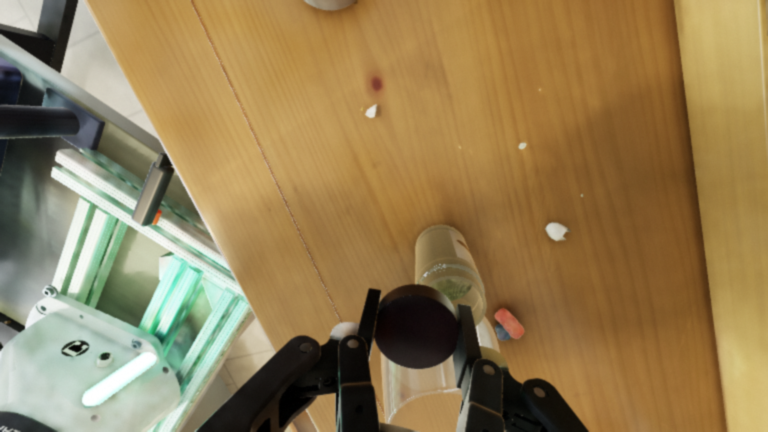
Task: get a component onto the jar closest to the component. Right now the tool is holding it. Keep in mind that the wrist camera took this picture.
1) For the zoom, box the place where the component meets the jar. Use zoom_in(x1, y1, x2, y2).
zoom_in(290, 200, 510, 420)
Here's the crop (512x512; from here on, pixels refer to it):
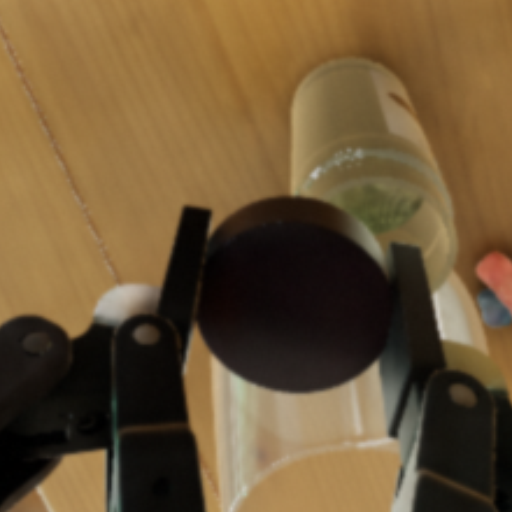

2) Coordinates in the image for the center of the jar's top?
(376, 247)

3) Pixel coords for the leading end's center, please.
(292, 279)

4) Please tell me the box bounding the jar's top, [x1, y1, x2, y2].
[298, 177, 456, 312]

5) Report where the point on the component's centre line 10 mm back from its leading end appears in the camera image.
(292, 306)

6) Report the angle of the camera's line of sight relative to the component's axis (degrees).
35.1°

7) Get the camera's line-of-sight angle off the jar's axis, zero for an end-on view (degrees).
33.9°

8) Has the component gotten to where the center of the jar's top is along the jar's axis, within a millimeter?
no

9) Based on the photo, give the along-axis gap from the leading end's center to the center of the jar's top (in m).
0.0097 m

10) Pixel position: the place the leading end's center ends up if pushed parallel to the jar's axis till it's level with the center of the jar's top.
(292, 255)

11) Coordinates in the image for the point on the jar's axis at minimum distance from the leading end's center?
(380, 271)

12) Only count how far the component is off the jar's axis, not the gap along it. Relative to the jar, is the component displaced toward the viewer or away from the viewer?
Away from the viewer

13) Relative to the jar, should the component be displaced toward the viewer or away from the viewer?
Toward the viewer

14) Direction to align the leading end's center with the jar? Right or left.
right

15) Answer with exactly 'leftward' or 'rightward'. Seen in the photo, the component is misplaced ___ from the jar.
leftward
